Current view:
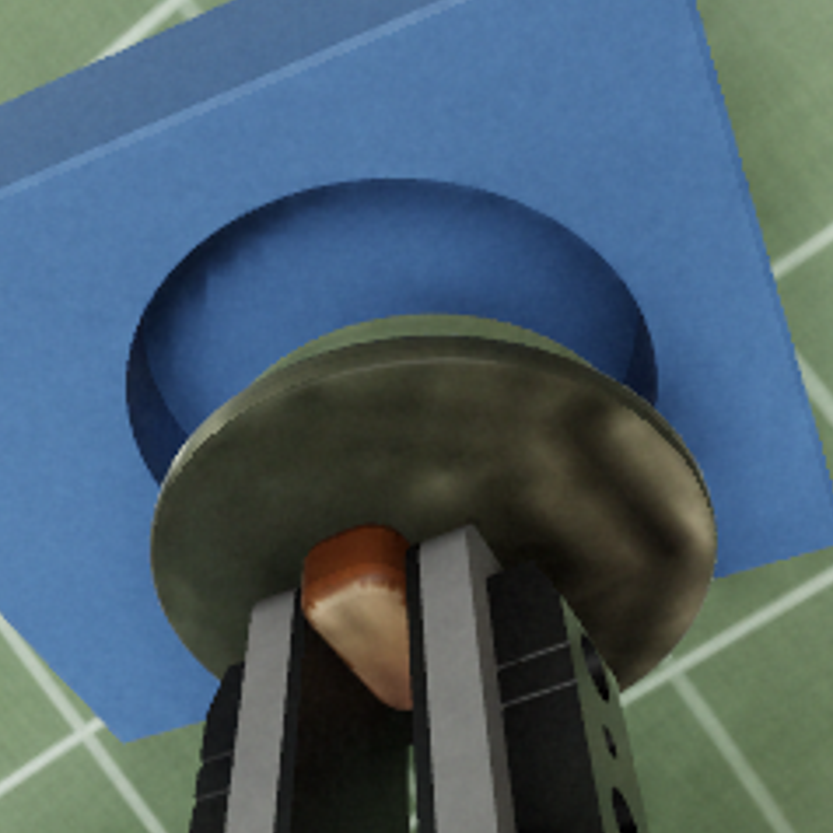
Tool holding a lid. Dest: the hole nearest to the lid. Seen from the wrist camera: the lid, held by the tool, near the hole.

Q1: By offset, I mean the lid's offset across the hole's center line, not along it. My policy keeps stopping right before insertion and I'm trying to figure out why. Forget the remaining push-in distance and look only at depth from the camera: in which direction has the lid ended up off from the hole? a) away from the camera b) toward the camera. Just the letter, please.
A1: a

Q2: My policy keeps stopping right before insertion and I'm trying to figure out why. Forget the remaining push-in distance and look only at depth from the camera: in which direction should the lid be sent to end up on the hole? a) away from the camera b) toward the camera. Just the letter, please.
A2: b

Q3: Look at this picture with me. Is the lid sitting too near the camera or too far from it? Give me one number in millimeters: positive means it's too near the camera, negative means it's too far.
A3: -2.7 mm

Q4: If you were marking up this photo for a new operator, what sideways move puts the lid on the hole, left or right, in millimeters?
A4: Left, 3.9 mm

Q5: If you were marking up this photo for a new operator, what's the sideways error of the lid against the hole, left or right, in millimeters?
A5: Right, 3.9 mm
